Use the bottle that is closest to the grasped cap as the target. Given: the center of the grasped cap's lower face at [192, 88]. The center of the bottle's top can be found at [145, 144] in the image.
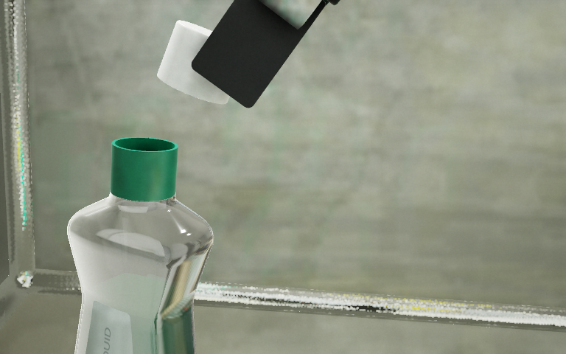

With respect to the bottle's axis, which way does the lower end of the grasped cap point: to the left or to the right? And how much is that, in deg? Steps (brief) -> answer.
Lower end at [192, 88]
10 mm back along its center line: [203, 59]
If it were straight, that would be at [194, 56]
The difference has a component of 9.4 px to the right
At about 3.26 px/mm, that's 9.4 / 3.26 = 2.9 mm
Its top leans asin(2.9 / 10) = 17° that way, so its lower end points to the left
=> 17 degrees left
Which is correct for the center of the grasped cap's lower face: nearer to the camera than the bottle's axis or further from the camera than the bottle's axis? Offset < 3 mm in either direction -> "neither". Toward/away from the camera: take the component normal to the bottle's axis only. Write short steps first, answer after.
Lower end at [192, 88], bottle at [145, 144]
Gap along the axis ≈ 17.7 mm
Pushed straight on, it lands at [189, 143]
Its miss has a component of 3.0 px further from the camera
Scale that way ≈ 0.69 px/mm
Offset = 3.0 / 0.69 = 4.3 mm
=> further
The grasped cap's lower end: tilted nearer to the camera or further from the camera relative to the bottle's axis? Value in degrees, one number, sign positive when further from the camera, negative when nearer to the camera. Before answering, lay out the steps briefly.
If it were straight, the grasped cap would be seen about 83° from end-on
It's seen about 80° from end-on
Its top leans 83 - 80 = 3° nearer to the camera, so its lower end points further from the camera
=> 3
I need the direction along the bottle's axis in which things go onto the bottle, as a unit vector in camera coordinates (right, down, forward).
[-0.10, 0.96, 0.26]
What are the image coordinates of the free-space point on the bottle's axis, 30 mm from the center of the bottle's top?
[149, 45]
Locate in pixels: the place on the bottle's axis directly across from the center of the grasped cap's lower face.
[147, 87]
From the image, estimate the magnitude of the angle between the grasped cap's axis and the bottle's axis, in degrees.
17
